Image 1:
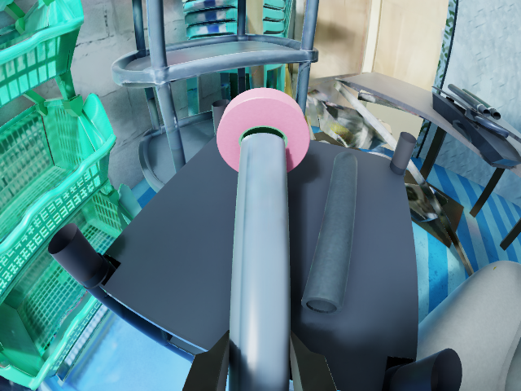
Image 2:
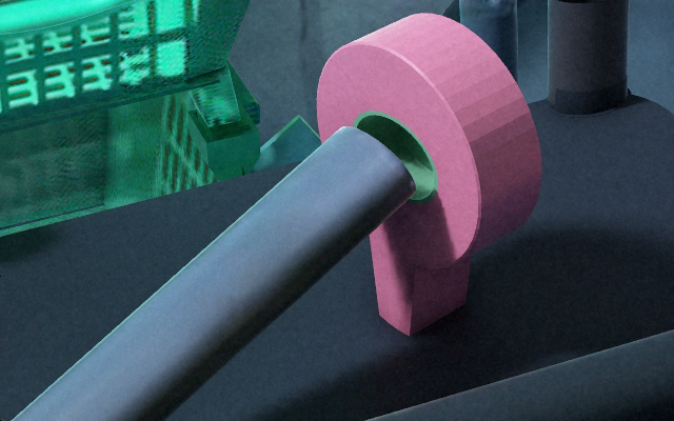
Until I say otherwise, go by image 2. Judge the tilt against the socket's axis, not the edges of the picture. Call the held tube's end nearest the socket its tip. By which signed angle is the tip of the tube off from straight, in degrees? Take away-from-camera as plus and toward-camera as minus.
-12°
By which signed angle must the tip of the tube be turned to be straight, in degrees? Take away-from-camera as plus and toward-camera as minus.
+12°
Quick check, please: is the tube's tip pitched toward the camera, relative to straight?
Yes
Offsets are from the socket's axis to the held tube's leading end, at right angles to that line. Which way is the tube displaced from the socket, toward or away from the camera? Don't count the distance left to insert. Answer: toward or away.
toward
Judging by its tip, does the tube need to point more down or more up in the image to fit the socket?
down
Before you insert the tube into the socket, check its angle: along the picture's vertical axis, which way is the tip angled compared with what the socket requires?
Up
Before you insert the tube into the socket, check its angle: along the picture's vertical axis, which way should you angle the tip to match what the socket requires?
Down
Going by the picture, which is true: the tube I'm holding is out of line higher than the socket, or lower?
higher
